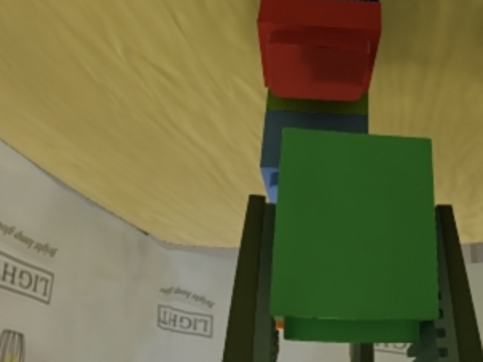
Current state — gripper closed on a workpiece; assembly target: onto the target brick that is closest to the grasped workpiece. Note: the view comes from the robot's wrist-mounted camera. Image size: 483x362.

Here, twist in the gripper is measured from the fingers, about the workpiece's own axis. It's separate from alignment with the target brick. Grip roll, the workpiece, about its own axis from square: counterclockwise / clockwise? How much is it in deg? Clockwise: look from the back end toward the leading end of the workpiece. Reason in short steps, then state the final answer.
Across its leading end, its midline runs from [283, 154] to [414, 163]
Square in the fingers, that would run from [283, 154] to [414, 163]
So it's rolled about 0°
Answer: 0 degrees
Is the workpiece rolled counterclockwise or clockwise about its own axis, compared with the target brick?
Clockwise
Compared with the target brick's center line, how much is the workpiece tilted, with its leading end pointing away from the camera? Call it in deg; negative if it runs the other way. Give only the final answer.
-2
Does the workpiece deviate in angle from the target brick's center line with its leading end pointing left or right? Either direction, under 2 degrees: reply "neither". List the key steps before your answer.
Leading end at [349, 159]
30 mm back along its center line: [347, 283]
If it were straight, that would be at [348, 283]
The difference has a component of 1.4 px left
At about 4.56 px/mm, that's 1.4 / 4.56 = 0.3 mm
Its back end leans asin(0.3 / 30) = 1° that way, so its leading end points right
Answer: neither
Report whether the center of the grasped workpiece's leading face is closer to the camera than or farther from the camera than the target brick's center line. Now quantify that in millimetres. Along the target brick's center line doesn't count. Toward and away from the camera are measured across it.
Closer, 4.3 mm
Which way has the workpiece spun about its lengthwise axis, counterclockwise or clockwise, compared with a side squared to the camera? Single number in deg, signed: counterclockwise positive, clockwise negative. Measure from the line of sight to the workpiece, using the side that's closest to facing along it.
-6
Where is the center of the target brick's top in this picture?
[316, 75]
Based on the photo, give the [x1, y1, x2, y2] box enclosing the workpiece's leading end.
[283, 126, 431, 183]
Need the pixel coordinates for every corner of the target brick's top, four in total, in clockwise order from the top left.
[264, 43], [371, 50], [361, 102], [270, 97]
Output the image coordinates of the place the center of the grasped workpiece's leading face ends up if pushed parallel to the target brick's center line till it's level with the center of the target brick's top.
[351, 68]
